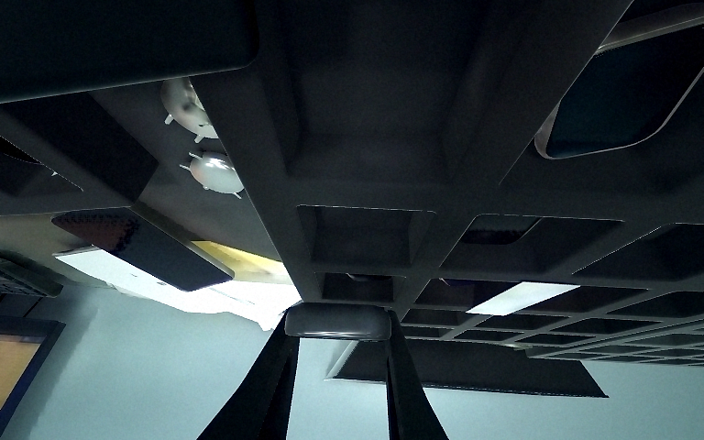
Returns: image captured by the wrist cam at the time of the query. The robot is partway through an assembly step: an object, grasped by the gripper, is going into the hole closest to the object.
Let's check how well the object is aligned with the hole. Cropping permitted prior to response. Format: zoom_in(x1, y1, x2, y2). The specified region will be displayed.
zoom_in(160, 60, 540, 440)
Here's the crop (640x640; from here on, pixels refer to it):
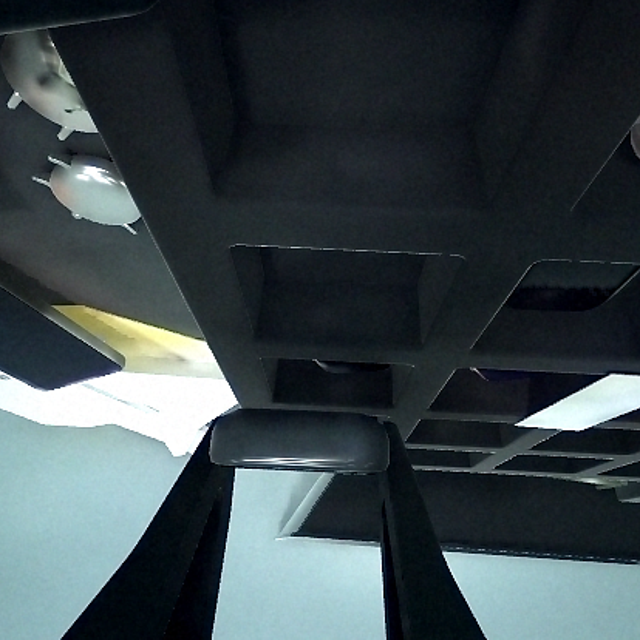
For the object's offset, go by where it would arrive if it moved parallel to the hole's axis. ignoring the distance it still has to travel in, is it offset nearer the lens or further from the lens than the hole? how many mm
nearer the lens, 10.5 mm
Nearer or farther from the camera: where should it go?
farther
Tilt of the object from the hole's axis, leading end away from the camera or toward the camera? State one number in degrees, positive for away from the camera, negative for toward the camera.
-10
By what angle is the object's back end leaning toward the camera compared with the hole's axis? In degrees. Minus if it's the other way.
-10
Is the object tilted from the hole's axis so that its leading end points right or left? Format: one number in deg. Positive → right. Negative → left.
-1
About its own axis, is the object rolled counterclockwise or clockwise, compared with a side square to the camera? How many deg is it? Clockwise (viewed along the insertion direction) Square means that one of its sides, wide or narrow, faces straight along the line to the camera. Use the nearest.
counterclockwise, 5°
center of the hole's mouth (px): (340, 307)
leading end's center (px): (306, 416)
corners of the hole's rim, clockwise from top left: (224, 245), (469, 257), (422, 350), (253, 341)
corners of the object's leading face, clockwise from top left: (217, 405), (382, 412), (370, 425), (253, 419)
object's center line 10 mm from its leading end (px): (303, 461)
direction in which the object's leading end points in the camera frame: [0.04, -0.92, 0.39]
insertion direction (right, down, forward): [0.05, -0.84, 0.54]
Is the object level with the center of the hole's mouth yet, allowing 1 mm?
no
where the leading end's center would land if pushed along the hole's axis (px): (315, 288)
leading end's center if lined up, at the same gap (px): (336, 429)
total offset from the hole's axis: 13.0 mm
